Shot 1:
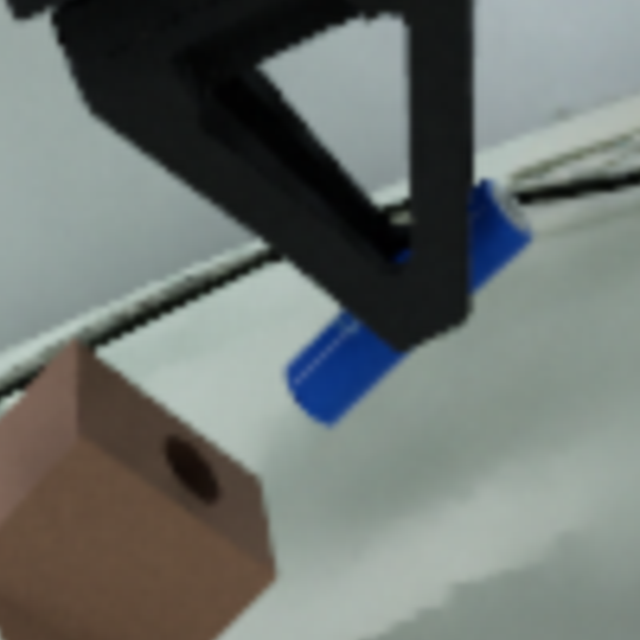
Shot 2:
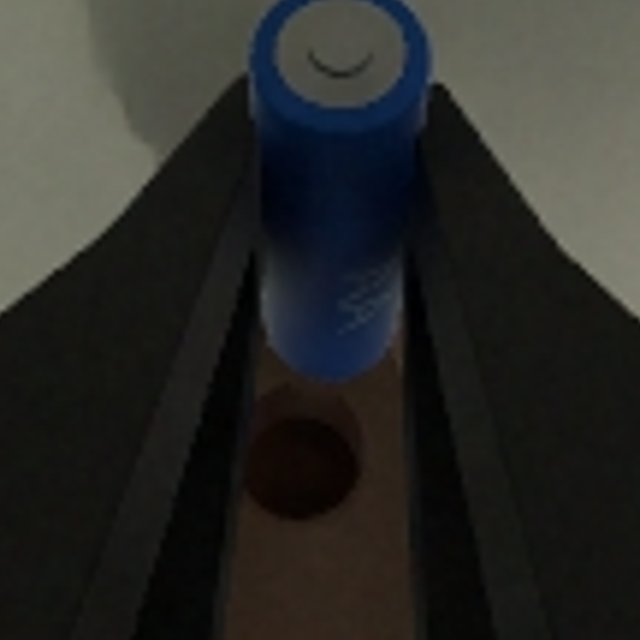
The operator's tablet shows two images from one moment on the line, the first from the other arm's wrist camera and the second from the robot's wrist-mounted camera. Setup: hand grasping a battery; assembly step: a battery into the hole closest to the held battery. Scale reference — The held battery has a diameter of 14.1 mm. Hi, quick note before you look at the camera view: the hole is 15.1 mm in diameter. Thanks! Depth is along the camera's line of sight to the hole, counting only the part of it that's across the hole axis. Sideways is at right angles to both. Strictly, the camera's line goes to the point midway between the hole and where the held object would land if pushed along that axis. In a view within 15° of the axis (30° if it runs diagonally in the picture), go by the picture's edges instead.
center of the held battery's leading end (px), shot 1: (307, 398)
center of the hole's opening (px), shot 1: (192, 469)
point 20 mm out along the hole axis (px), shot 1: (267, 394)
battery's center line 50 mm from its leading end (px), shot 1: (513, 205)
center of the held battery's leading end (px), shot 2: (331, 314)
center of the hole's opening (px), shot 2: (299, 448)
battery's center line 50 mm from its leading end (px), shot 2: (341, 44)
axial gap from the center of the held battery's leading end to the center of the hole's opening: 26 mm
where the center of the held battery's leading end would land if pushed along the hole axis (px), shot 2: (326, 404)
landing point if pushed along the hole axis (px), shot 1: (209, 495)

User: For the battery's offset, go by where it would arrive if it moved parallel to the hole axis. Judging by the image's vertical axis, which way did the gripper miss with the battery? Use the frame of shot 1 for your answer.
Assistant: Down

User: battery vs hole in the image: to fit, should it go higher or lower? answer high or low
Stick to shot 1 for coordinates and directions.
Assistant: high

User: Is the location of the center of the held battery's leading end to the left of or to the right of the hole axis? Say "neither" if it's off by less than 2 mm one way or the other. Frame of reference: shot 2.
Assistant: right

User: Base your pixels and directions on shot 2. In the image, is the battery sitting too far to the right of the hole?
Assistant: Yes
